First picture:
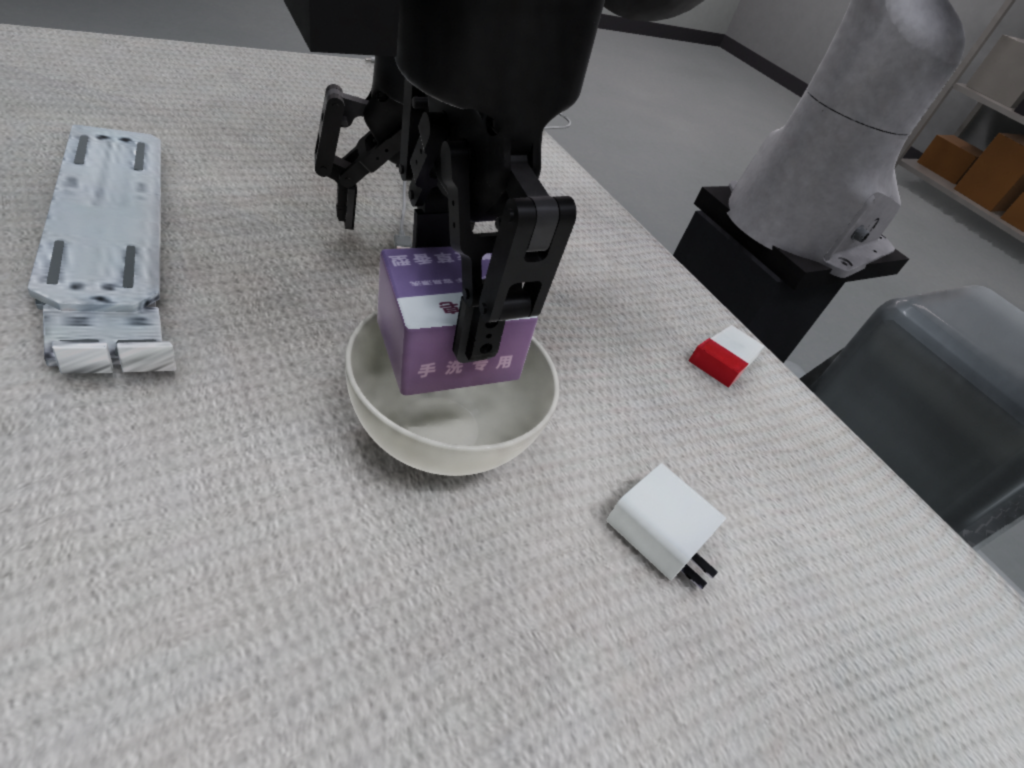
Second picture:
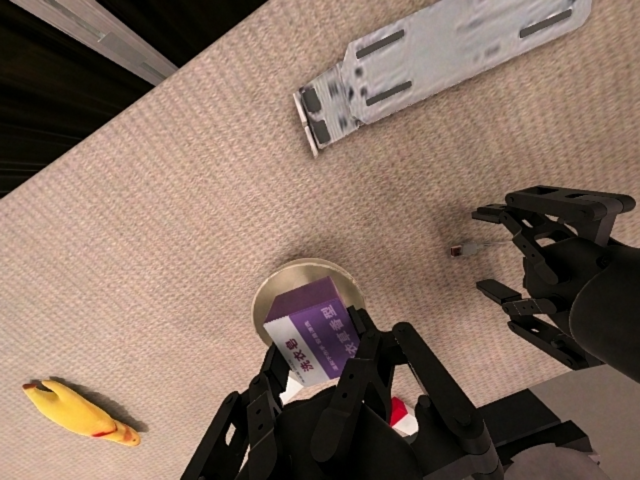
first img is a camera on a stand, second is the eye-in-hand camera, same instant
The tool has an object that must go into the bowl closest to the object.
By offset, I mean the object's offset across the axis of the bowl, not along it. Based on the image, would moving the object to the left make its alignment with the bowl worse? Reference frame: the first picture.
Yes
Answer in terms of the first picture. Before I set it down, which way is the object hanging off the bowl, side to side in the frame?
Left
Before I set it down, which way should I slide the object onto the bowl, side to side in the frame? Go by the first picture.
Right
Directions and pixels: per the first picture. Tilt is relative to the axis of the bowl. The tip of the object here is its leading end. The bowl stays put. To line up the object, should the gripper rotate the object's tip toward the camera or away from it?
Rotate the tip 2.0° toward the camera.
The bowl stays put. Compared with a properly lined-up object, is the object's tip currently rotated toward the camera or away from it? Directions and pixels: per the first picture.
The tip is rotated 2.0° away from the camera.
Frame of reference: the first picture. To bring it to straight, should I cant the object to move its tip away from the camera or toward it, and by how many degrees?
Tip toward the camera, 2.0°
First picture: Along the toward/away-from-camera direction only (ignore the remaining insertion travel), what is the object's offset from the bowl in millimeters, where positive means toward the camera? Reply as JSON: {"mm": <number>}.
{"mm": -7.4}
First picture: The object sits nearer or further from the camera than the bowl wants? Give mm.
Further, 7.4 mm.
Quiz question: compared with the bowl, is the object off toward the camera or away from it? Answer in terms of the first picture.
Away from it
